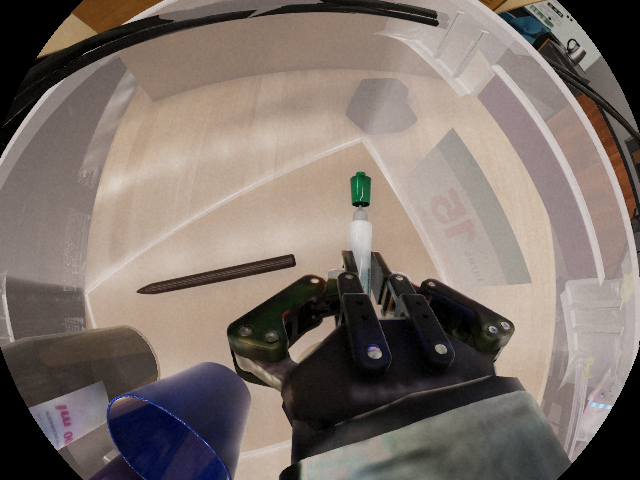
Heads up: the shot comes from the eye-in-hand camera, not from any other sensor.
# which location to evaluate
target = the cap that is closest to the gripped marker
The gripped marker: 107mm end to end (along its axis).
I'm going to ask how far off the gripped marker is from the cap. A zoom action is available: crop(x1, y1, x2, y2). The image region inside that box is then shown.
crop(310, 160, 410, 260)
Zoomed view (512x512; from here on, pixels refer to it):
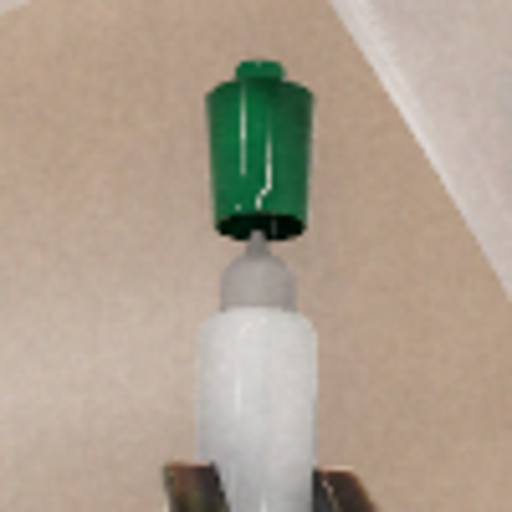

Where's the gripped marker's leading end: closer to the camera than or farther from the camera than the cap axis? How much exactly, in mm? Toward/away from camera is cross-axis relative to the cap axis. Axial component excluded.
Hard to tell from this view: somewhere between 4 mm closer and 6 mm farther. I'd look again from closer, or from another side.

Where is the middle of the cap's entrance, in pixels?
(260, 227)

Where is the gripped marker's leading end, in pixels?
(257, 231)

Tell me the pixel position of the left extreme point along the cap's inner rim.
(216, 227)

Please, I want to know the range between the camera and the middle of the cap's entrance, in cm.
18.5 cm

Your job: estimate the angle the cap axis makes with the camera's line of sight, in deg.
70.8

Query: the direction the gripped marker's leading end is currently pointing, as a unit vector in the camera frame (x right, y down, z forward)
[0.06, -0.97, 0.25]

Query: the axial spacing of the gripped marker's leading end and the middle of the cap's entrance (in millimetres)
1

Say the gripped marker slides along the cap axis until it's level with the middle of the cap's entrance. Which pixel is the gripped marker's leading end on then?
(257, 222)

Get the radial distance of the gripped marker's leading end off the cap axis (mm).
2
